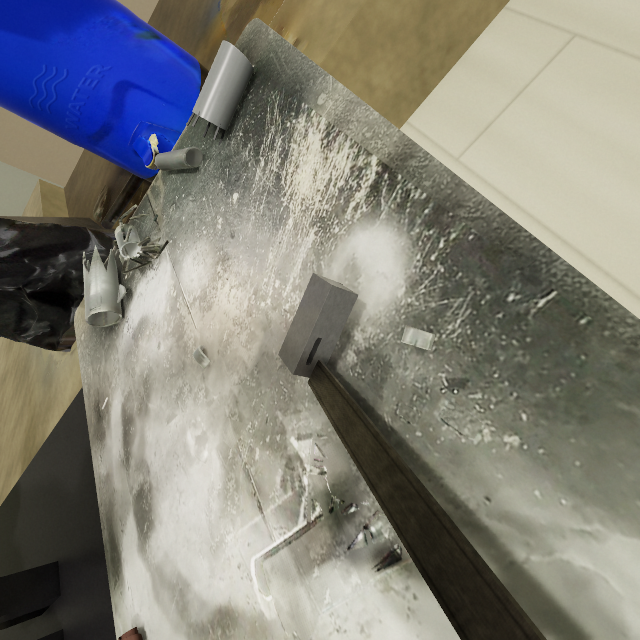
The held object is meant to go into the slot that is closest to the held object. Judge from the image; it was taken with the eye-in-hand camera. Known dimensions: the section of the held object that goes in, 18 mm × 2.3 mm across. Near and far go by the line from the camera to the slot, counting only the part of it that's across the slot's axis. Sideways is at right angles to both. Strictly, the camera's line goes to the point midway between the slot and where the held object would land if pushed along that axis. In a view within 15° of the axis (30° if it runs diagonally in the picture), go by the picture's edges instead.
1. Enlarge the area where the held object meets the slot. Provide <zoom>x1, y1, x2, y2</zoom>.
<zoom>270, 310, 380, 420</zoom>
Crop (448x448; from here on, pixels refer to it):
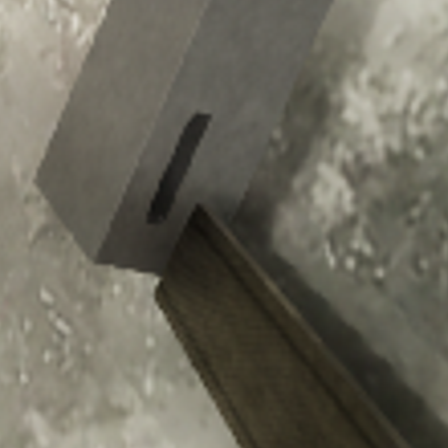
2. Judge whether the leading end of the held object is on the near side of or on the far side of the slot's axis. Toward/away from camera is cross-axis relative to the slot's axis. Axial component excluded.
far side
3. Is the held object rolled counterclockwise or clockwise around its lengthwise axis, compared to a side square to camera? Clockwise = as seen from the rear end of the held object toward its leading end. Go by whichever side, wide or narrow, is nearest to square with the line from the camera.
counterclockwise
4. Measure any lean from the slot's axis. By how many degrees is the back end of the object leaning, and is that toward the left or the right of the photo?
3°, toward the left.
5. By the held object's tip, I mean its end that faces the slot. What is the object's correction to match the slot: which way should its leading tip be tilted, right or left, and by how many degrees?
Left, 3 degrees
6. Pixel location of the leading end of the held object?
(179, 251)
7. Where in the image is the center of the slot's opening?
(177, 168)
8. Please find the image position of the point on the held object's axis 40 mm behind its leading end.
(285, 405)
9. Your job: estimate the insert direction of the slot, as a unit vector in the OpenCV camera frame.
[-0.41, -0.36, 0.83]
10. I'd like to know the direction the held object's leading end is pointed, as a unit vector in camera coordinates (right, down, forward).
[-0.36, -0.39, 0.85]
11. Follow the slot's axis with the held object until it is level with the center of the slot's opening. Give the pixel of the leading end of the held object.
(173, 243)
